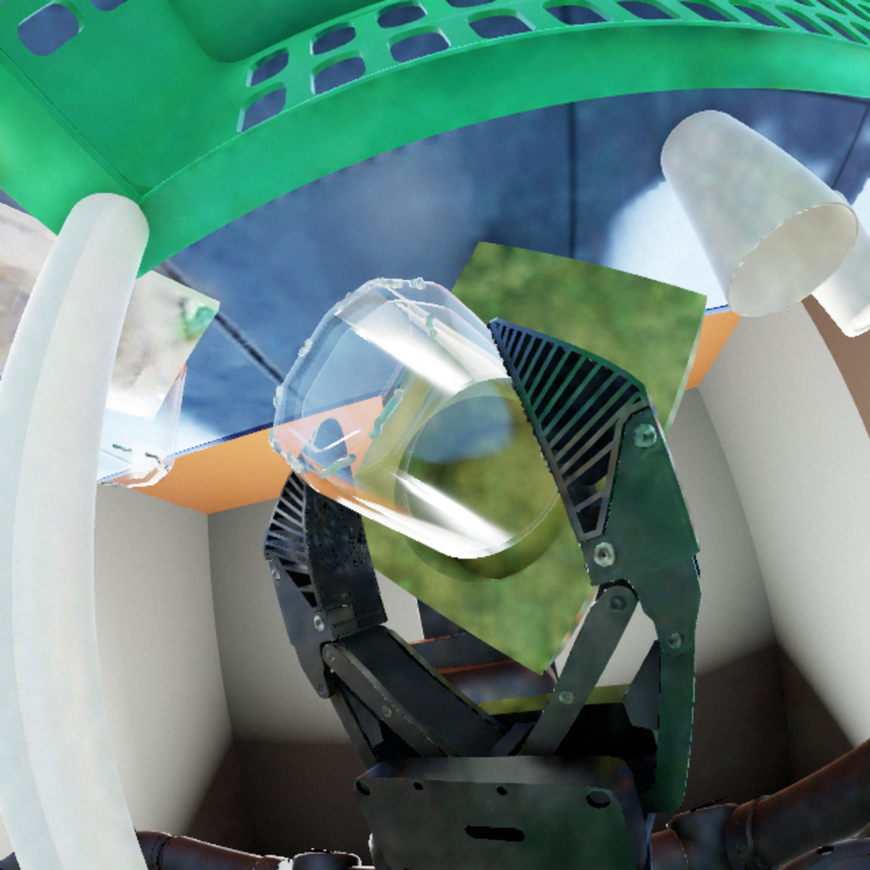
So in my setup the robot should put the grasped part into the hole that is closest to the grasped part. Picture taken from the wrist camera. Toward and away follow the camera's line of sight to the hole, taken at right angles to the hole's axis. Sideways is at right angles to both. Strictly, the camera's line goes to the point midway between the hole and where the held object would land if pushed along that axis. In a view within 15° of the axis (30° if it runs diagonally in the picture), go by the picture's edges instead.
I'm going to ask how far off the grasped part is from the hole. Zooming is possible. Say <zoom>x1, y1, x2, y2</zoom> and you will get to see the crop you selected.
<zoom>200, 320, 670, 790</zoom>
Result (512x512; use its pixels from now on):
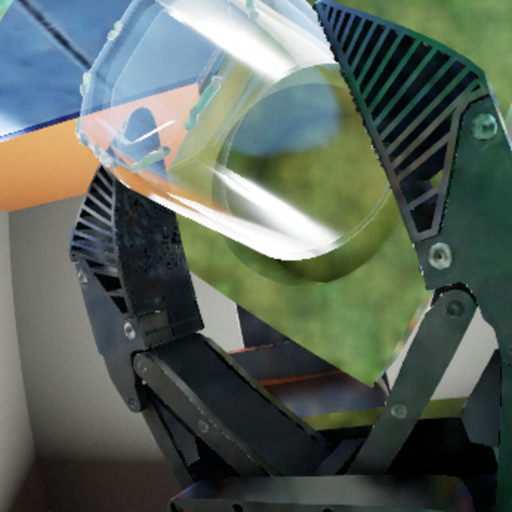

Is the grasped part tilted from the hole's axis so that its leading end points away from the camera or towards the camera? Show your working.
If it were straight, the grasped part would be seen about 24° from end-on
It's seen about 40° from end-on
Its tail end leans 40 - 24 = 16° away from the camera, so its leading end points towards the camera
Answer: towards

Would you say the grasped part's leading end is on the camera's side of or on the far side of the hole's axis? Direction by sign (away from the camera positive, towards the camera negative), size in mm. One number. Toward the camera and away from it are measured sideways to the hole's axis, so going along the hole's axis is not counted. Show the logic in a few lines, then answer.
Leading end at (303, 152), hole at (301, 181)
Gap along the axis ≈ 12.2 mm
Pushed straight in, it lands at (315, 160)
Its miss has a component of 0.6 px towards the camera
Scale that way ≈ 2.54 px/mm
Offset = 0.6 / 2.54 = 0.2 mm
Answer: -0.2

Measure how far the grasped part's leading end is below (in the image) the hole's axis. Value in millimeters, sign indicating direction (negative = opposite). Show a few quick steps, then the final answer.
Leading end at (303, 152), hole at (301, 181)
Gap along the axis ≈ 12.2 mm
Pushed straight in, it lands at (315, 160)
Its miss has a component of 24.8 px up in the image
Scale that way ≈ 2.75 px/mm
Offset = 24.8 / 2.75 = 9.0 mm
Answer: -9.0

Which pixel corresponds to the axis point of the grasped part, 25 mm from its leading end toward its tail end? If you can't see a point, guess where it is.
(260, 122)

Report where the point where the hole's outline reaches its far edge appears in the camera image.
(227, 135)
